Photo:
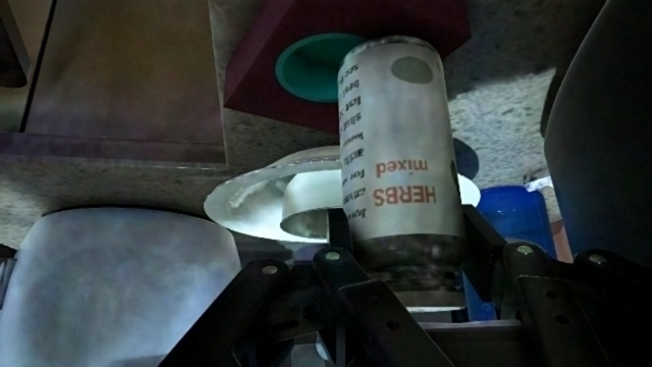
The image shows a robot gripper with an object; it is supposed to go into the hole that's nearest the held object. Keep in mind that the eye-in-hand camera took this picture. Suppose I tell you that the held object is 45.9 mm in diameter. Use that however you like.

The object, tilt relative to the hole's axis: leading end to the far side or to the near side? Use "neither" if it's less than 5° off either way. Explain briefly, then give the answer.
Leading end at (388, 65)
50 mm back along its center line: (397, 168)
If it were straight, that would be at (398, 168)
The difference has a component of 0.6 px to the far side
At about 0.93 px/mm, that's 0.6 / 0.93 = 0.6 mm
Its rear end leans asin(0.6 / 50) = 1° that way, so its leading end points to the near side
So: neither

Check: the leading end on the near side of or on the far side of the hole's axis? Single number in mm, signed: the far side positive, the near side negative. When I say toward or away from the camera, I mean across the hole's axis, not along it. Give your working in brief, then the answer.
Leading end at (388, 65), hole at (332, 72)
Gap along the axis ≈ 2.1 mm
Pushed straight in, it lands at (388, 61)
Its miss has a component of 5.5 px to the near side
Scale that way ≈ 1.32 px/mm
Offset = 5.5 / 1.32 = 4.2 mm
So: -4.2
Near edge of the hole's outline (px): (327, 38)
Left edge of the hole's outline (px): (283, 76)
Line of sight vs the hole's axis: 55°
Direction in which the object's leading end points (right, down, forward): [-0.02, -0.94, 0.34]
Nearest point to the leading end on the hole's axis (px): (332, 75)
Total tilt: 1°
